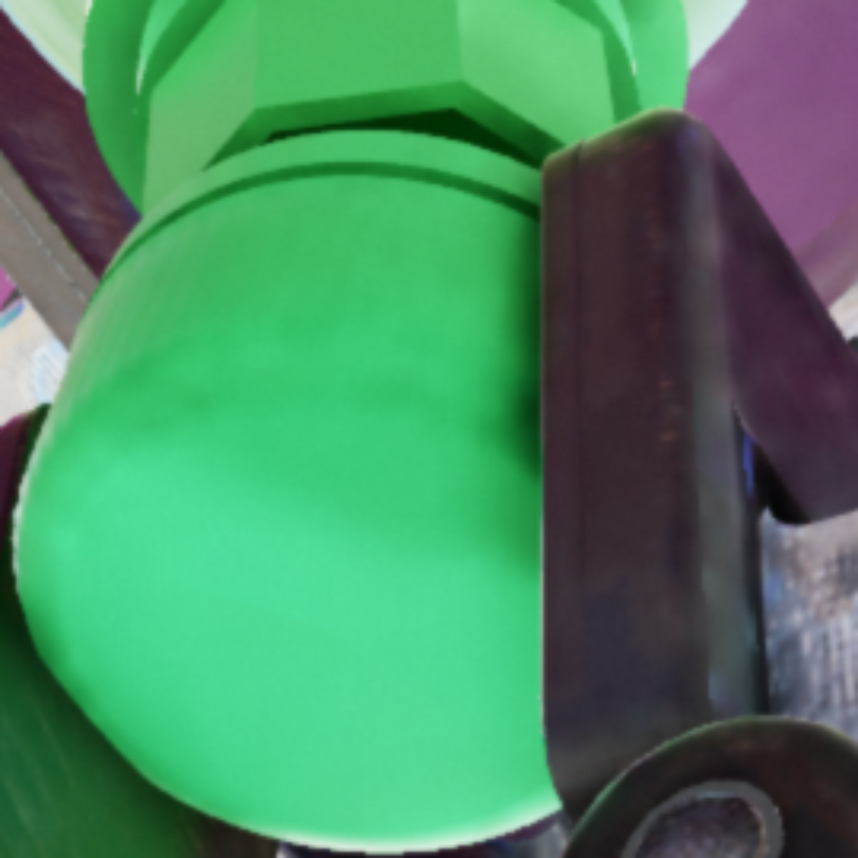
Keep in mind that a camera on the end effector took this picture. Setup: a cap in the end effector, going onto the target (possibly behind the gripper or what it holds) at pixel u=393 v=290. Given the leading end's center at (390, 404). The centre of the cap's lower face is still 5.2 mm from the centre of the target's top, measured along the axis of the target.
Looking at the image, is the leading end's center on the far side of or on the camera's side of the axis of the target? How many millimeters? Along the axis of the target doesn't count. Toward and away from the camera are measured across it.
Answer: far side, 3 mm
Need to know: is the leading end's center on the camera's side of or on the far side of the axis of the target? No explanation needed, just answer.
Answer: far side
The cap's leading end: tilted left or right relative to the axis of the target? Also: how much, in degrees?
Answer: right, 9°
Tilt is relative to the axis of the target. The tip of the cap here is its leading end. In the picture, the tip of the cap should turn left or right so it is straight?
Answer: left
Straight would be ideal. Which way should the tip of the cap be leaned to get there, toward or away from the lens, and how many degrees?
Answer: Toward the lens, 6°
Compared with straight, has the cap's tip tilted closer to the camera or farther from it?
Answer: Farther from the camera.
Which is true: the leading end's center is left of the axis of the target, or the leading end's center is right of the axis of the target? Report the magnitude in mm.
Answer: 0 mm
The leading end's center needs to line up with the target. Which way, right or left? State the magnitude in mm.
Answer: 0 mm
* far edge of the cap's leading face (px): (395, 641)
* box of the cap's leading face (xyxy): [84, 128, 707, 642]
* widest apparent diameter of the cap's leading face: 627 px
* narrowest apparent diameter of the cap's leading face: 505 px
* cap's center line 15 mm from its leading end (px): (343, 608)
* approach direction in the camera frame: [-0.01, -0.69, 0.72]
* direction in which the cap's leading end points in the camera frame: [0.15, -0.61, 0.78]
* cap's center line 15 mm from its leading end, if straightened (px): (399, 636)
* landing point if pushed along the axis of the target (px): (388, 332)
